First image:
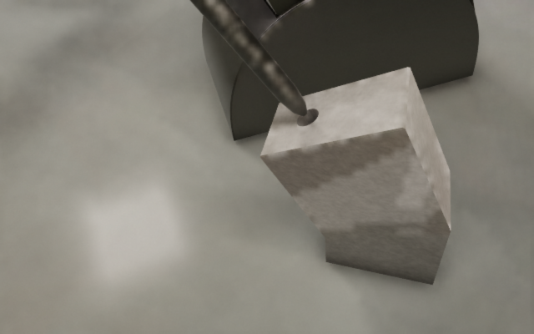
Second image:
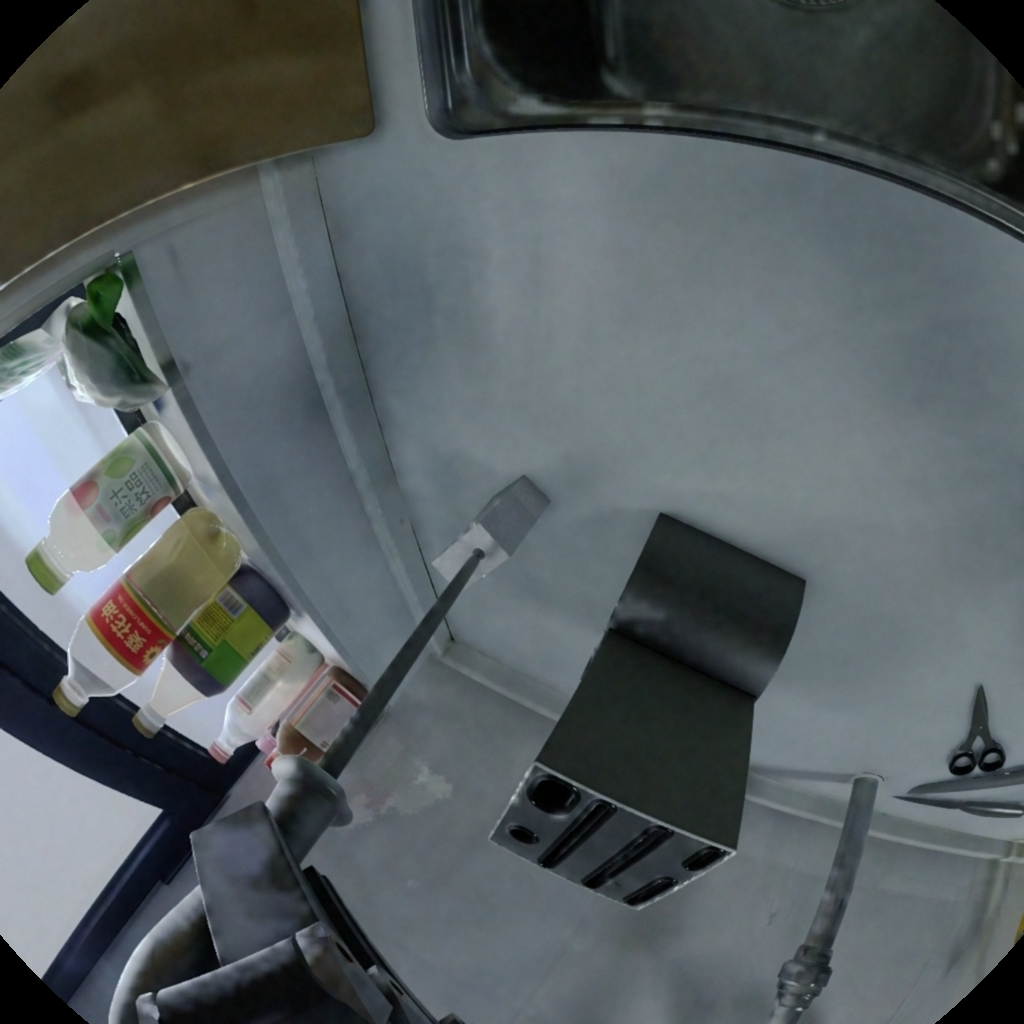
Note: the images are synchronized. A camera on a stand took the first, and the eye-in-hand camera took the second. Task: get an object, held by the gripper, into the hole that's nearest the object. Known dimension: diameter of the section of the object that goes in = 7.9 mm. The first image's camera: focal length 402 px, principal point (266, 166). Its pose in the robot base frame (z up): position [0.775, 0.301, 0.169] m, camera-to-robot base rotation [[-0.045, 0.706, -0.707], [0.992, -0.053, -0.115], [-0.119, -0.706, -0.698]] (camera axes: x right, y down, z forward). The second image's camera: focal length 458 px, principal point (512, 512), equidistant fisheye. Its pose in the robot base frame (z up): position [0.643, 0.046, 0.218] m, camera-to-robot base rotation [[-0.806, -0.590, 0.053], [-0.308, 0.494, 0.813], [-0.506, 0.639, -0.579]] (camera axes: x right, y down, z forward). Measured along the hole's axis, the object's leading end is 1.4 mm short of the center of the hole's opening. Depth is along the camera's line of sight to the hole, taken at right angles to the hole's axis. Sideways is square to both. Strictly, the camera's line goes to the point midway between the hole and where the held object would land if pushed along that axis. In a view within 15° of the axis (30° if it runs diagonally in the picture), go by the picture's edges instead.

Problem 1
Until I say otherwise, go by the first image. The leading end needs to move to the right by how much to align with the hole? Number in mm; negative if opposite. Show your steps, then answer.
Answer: Leading end at (305, 114), hole at (307, 117)
Gap along the axis ≈ 1.4 mm
Pushed straight in, it lands at (307, 117)
Its miss has a component of 0.4 px to the left
Scale that way ≈ 2.81 px/mm
Offset = 0.4 / 2.81 = 0.1 mm
So: 0.1
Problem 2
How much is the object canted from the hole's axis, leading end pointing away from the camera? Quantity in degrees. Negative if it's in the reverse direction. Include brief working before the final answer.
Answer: If it were straight, the object would be seen about 56° from end-on
It's seen about 63° from end-on
Its rear end leans 63 - 56 = 7° further from the camera, so its leading end points nearer to the camera
So: -7
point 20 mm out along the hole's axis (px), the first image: (280, 75)
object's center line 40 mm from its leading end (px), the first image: (231, 27)
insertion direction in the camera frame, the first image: [0.51, 0.63, 0.59]
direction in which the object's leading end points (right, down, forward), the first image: [0.62, 0.61, 0.48]
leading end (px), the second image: (478, 555)
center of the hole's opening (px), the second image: (478, 554)
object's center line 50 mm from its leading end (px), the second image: (451, 592)
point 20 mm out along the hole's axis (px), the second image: (465, 569)
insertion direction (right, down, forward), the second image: [0.34, -0.39, 0.86]
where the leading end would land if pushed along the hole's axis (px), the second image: (478, 554)
